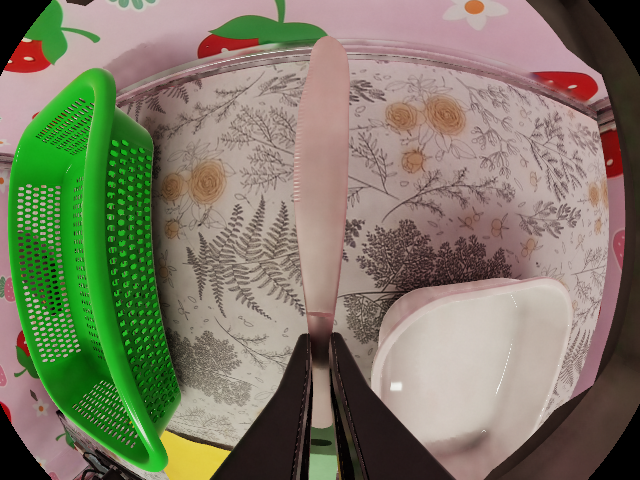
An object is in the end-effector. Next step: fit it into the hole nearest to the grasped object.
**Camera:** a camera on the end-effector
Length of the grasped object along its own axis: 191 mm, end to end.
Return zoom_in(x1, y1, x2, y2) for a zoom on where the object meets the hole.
zoom_in(260, 330, 410, 480)
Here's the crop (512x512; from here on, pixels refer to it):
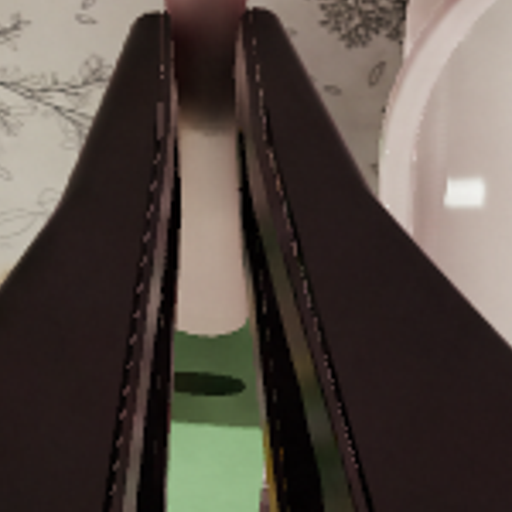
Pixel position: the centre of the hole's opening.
[200, 383]
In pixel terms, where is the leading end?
[202, 332]
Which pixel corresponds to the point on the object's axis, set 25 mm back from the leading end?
[203, 270]
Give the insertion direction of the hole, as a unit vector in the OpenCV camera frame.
[-0.02, 1.00, 0.06]
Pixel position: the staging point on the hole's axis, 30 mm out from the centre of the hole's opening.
[203, 288]
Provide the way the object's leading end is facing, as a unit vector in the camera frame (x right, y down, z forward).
[-0.01, 0.93, 0.36]
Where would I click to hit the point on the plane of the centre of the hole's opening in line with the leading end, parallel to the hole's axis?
[200, 401]
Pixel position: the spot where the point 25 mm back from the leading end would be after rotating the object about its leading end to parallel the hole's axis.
[204, 238]
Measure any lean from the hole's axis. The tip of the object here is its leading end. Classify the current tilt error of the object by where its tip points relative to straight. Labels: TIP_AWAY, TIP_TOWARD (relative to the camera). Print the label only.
TIP_AWAY
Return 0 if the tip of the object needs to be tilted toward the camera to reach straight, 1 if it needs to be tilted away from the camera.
0
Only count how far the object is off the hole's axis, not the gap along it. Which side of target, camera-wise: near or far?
Near.
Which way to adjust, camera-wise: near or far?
Far.
